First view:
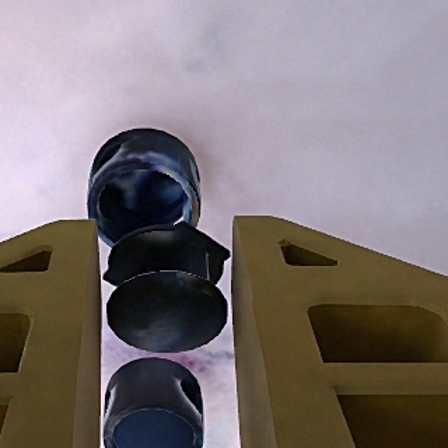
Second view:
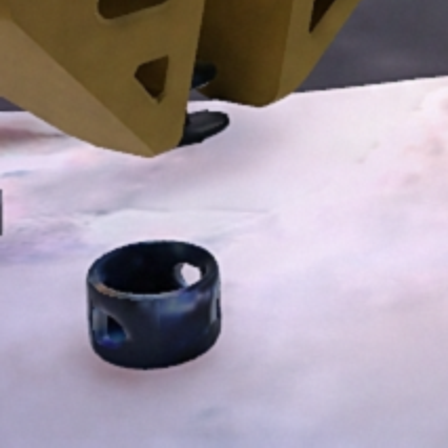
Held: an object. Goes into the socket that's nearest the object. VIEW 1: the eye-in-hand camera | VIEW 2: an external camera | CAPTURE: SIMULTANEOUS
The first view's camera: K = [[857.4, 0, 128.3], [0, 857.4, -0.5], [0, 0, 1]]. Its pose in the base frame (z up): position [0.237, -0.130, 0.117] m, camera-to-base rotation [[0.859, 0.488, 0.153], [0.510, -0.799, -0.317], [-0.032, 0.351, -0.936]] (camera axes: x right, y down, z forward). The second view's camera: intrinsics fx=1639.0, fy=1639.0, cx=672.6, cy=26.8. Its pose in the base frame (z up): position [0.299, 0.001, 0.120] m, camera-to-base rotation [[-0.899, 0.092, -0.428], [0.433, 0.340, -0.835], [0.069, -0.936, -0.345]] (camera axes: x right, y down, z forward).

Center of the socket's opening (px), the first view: [143, 211]
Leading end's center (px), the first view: [165, 260]
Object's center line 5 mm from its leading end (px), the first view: [166, 298]
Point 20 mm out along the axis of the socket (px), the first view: [141, 308]
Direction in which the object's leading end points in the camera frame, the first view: [0.01, -0.59, 0.81]
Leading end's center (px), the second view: [174, 136]
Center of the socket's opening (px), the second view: [153, 268]
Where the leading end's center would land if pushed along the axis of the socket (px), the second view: [180, 298]
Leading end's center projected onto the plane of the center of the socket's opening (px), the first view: [164, 159]
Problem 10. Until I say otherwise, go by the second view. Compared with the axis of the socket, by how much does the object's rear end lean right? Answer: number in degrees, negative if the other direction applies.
-10
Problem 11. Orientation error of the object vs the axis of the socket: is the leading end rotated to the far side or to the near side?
Near side
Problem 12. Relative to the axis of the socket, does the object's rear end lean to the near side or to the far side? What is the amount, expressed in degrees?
Far side, 11°
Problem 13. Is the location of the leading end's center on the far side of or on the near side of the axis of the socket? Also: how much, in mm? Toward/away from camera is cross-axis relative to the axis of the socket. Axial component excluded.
Near side, 8.3 mm
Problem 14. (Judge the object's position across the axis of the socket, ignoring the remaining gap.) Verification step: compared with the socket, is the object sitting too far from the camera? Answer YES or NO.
NO
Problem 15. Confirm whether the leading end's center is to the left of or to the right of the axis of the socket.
Right
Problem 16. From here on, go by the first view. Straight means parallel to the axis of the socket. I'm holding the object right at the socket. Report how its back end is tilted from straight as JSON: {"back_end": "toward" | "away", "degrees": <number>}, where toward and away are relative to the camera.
{"back_end": "away", "degrees": 15}
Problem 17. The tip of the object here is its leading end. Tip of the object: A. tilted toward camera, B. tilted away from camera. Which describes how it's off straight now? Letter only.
A
